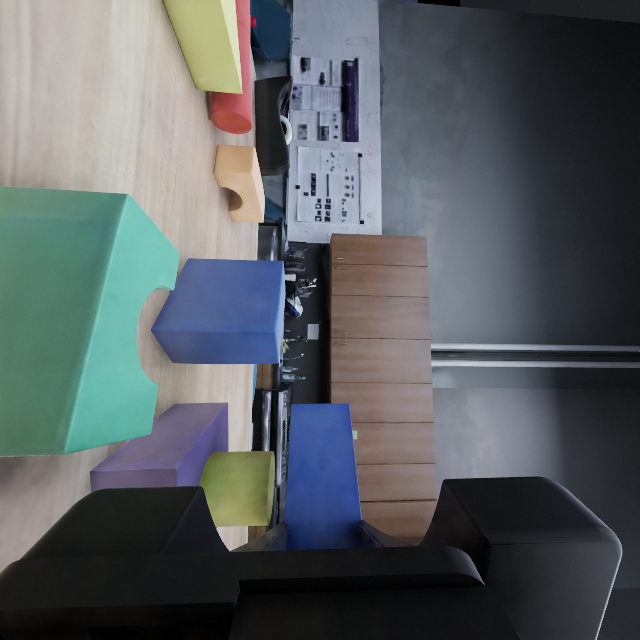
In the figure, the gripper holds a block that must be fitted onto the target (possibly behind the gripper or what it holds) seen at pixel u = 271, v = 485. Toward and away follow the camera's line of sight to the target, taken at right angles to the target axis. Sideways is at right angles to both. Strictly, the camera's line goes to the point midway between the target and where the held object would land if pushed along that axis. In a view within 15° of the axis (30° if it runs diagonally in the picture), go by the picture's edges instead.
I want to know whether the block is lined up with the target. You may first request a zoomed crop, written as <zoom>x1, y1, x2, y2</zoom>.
<zoom>180, 350, 460, 630</zoom>
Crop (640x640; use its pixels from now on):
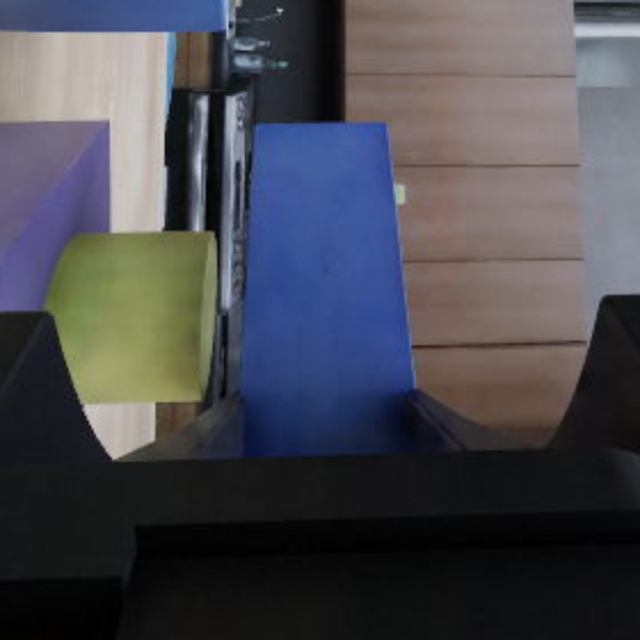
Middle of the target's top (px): [209, 310]
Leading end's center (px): [257, 315]
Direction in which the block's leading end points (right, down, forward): [-1.00, 0.02, -0.01]
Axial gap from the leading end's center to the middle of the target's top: 13 mm
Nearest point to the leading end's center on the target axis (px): [257, 308]
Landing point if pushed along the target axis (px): [210, 316]

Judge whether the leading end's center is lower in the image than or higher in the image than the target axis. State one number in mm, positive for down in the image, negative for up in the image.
1

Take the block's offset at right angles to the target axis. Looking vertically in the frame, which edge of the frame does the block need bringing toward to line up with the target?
The top edge

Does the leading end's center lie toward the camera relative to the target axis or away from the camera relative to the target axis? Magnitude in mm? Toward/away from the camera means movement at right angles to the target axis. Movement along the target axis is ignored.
Can't tell exactly from this view: somewhere between 1 mm toward and 24 mm away. A closer look or another angle would help.

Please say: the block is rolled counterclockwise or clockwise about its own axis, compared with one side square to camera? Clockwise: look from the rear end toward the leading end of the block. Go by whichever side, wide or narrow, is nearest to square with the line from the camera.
Clockwise

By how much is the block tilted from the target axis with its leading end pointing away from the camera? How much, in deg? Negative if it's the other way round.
3

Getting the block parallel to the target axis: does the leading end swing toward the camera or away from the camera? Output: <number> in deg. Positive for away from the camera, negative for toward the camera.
-3
